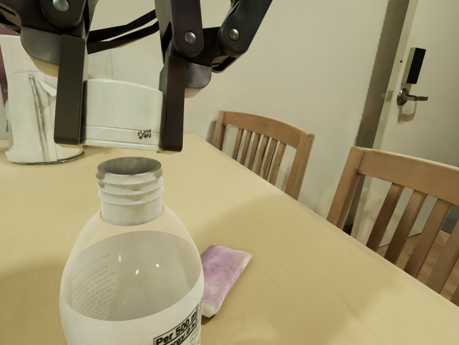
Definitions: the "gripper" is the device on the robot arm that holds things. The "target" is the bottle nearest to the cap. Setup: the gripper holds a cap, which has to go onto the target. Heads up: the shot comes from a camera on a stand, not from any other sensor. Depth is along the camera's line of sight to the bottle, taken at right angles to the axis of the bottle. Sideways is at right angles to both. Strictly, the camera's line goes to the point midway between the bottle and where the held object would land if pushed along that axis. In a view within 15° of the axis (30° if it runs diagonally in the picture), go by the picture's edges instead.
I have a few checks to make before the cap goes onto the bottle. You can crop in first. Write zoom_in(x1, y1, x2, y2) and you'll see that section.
zoom_in(60, 70, 190, 200)
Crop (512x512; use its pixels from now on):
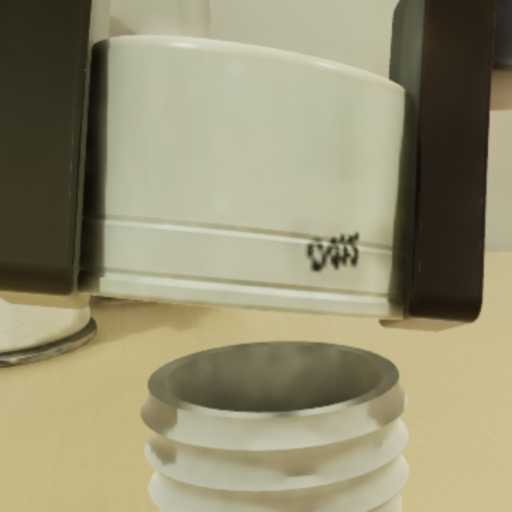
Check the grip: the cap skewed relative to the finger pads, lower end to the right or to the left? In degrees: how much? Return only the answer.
0 degrees
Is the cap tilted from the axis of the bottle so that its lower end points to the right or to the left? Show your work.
Lower end at (245, 305)
20 mm back along its center line: (257, 107)
If it were straight, that would be at (232, 103)
The difference has a component of 25.3 px to the right
At about 10.85 px/mm, that's 25.3 / 10.85 = 2.3 mm
Its tail end leans asin(2.3 / 20) = 7° that way, so its lower end points to the left
Final answer: left
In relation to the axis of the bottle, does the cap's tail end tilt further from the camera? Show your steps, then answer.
If it were straight, the cap would be seen about 75° from end-on
It's seen about 89° from end-on
Its tail end leans 89 - 75 = 14° further from the camera, so its lower end points nearer to the camera
Final answer: yes
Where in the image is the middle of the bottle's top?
(277, 375)
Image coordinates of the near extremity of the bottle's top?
(281, 418)
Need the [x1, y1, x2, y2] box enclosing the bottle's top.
[146, 340, 400, 418]
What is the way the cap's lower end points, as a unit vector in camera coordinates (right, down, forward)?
[-0.09, 0.99, 0.08]
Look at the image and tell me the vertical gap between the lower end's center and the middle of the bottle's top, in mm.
7.7
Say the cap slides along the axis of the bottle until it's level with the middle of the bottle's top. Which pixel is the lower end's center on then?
(250, 376)
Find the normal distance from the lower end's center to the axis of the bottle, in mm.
2.7
